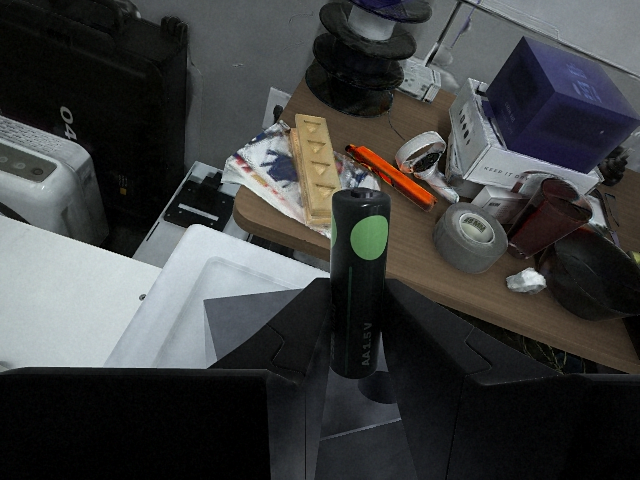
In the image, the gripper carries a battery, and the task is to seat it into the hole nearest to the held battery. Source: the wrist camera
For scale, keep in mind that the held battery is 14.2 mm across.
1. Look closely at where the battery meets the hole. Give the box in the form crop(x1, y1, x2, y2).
crop(240, 150, 510, 420)
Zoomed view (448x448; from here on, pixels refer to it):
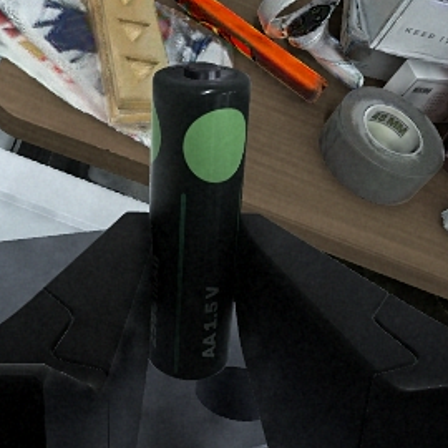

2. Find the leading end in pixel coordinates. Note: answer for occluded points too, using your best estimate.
[187, 354]

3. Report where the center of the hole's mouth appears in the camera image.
[237, 392]

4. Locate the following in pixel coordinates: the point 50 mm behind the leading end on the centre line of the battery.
[201, 70]

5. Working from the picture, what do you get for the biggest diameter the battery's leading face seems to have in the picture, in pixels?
83 px

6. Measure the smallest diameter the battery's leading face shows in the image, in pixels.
54 px

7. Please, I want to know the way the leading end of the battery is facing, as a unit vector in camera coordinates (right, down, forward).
[-0.01, 0.93, 0.37]

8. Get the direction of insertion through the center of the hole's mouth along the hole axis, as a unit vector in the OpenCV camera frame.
[-0.05, 0.95, 0.30]

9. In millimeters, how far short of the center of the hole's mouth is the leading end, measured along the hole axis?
8.5 mm

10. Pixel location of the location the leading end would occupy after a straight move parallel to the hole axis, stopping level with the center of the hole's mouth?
[183, 396]

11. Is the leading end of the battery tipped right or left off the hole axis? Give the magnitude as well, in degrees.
Right, 2°

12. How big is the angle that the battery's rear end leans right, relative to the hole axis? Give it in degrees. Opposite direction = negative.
-2

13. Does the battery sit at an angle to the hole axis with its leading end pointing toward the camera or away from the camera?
Away

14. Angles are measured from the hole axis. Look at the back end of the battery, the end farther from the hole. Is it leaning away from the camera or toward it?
Toward it

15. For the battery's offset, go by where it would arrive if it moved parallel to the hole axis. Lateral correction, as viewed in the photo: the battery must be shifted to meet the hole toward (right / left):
Right

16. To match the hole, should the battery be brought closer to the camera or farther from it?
Farther

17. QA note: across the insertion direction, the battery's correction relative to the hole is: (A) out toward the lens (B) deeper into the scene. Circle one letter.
B
